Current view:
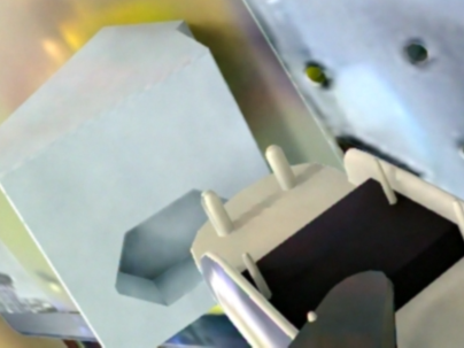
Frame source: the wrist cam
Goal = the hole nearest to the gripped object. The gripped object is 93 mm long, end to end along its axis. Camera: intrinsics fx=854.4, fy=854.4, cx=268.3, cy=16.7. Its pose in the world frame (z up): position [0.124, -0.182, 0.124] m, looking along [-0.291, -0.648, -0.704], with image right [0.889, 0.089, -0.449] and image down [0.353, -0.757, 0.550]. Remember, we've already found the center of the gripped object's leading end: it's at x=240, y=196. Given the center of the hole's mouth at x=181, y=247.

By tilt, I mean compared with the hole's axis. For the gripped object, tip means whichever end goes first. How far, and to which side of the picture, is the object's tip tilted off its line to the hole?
3° to the left

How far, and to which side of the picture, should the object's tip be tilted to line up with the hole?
3° to the right

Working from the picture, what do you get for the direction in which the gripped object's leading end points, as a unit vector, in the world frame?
[-0.70, -0.52, -0.50]

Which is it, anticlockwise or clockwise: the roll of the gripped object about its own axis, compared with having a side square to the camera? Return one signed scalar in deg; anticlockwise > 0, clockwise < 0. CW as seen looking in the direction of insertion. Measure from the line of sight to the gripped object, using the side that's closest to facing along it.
-21

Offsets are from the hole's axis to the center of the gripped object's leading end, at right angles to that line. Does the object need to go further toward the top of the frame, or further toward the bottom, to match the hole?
Further toward the bottom

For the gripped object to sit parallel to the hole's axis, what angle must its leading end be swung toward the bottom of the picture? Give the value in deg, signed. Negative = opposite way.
-1

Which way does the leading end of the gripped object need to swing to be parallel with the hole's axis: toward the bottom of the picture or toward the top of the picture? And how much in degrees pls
1 degree up

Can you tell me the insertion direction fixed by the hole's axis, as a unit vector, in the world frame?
[-0.67, -0.50, -0.54]

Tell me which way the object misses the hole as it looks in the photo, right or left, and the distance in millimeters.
Right, 6 millimeters

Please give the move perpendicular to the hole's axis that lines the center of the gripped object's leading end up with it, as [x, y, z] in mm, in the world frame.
[0.7, -12.9, 11.1]
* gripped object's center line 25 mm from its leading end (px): x=307, y=248
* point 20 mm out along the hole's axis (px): x=215, y=292
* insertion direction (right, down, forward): [-0.40, -0.15, 0.91]
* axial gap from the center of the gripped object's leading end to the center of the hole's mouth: 17 mm
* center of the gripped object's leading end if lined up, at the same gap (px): x=210, y=286
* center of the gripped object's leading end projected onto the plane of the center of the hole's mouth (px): x=208, y=166
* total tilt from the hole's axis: 3 degrees
